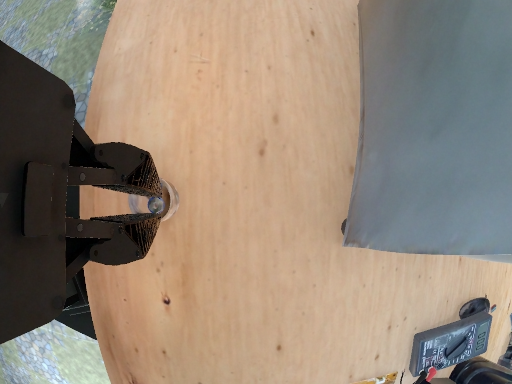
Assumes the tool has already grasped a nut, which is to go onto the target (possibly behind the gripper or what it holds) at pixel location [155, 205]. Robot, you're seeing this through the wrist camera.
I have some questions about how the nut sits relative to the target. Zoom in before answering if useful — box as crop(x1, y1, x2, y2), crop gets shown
crop(120, 160, 220, 260)
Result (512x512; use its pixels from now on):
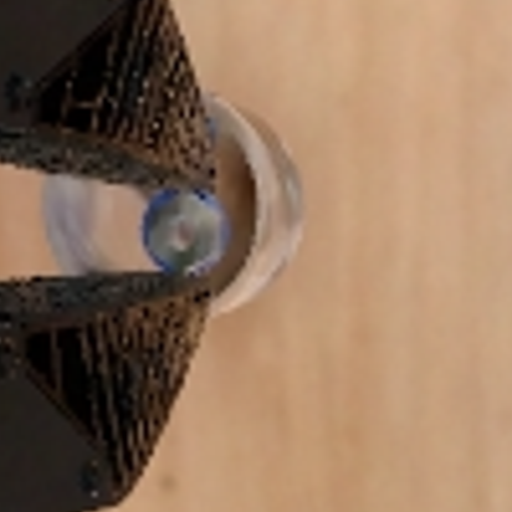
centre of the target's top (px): [180, 230]
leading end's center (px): [190, 232]
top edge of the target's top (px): [182, 186]
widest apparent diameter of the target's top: 89 px
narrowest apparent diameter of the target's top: 81 px
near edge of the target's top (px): [222, 232]
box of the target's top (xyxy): [140, 186, 221, 275]
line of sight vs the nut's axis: 19 deg
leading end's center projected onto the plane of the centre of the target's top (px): [224, 233]

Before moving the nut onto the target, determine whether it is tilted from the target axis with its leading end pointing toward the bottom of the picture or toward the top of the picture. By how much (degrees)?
Unclear from this view: somewhere between 9 deg up and 34 deg down. I'd look again from closer, or from another side.

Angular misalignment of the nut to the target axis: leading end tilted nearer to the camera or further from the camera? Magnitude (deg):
Hard to tell from this view: somewhere between 26 deg nearer and 20 deg further. I'd look again from closer, or from another side.

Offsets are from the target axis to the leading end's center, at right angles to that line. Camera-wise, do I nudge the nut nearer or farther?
farther

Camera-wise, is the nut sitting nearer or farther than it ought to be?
nearer

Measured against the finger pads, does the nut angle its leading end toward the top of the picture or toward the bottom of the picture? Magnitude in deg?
Can't tell exactly from this view: probably between 25 deg up and 15 deg down. I'd look again from closer, or from another side.
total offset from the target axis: 8.5 mm
